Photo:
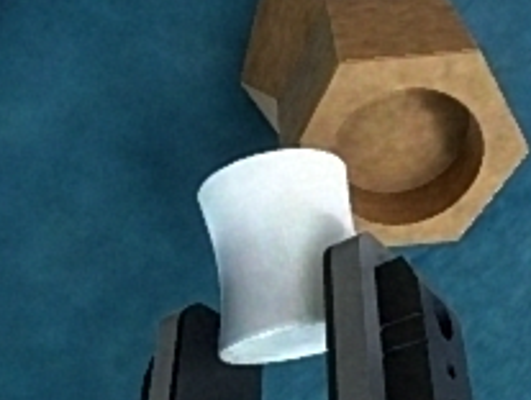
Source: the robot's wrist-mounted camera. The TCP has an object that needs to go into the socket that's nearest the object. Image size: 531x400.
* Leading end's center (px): (272, 186)
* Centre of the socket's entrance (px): (405, 162)
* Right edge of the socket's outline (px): (484, 148)
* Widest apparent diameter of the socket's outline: 161 px
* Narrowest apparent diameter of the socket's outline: 133 px
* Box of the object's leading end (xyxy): [198, 149, 345, 217]
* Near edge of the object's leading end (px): (262, 153)
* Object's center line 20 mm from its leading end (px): (294, 286)
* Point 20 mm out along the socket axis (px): (423, 221)
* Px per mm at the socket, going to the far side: 4.2
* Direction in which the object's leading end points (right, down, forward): [-0.21, -0.95, 0.25]
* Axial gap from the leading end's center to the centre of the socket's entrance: 8.8 mm
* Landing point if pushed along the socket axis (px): (272, 162)
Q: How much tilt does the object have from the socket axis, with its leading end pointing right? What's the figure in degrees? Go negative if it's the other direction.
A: -4
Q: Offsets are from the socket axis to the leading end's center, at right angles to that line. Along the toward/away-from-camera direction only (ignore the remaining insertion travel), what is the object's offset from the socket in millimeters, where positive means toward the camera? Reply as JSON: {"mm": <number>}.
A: {"mm": 5.6}
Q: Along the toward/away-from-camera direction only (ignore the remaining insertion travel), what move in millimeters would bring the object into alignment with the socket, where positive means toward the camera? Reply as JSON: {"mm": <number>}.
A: {"mm": -5.6}
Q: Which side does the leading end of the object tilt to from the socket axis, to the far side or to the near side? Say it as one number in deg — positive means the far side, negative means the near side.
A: -34
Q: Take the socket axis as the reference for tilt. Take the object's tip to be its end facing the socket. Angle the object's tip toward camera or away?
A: away
